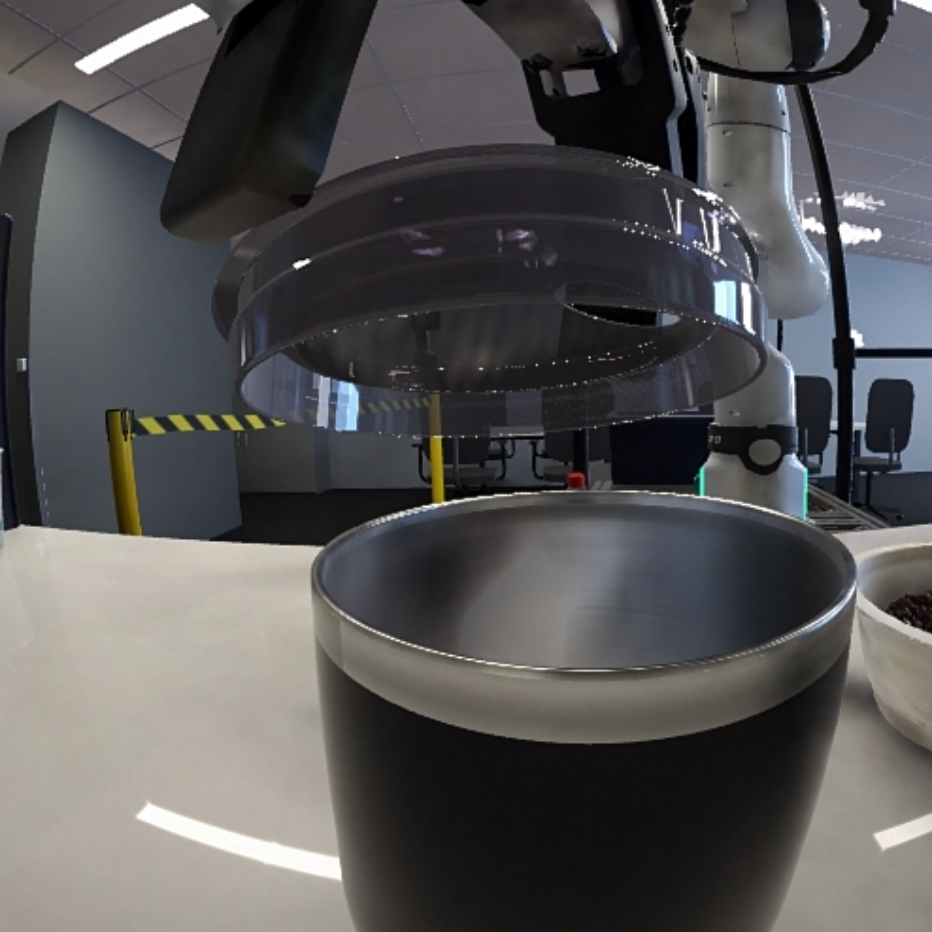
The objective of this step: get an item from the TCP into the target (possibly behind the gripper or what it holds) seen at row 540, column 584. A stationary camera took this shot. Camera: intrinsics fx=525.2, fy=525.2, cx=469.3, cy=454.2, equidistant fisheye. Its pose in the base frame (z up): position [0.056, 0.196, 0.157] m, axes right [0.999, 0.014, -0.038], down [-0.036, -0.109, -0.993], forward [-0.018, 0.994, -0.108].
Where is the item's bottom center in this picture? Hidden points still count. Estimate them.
(501, 403)
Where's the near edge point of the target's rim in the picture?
(617, 668)
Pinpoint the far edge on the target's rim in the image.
(571, 493)
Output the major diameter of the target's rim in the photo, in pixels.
524 px
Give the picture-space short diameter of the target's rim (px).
174 px
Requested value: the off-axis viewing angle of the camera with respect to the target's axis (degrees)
74°
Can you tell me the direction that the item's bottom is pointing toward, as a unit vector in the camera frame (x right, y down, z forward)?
[0.04, 0.99, -0.10]
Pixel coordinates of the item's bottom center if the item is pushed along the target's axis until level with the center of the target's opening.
(505, 543)
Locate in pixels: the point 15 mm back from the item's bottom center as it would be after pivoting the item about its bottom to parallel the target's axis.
(497, 299)
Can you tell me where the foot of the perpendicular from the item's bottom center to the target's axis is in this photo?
(583, 401)
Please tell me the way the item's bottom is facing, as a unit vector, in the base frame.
[0.00, -0.20, -0.98]
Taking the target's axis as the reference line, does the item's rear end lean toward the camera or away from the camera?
away
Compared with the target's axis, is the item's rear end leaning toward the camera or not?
no
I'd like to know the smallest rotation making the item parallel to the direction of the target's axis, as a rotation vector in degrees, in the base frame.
[12, 0, 0]
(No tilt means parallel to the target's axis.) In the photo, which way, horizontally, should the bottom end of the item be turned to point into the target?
Left
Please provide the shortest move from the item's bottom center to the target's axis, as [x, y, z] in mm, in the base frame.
[11.7, -0.4, 0.0]
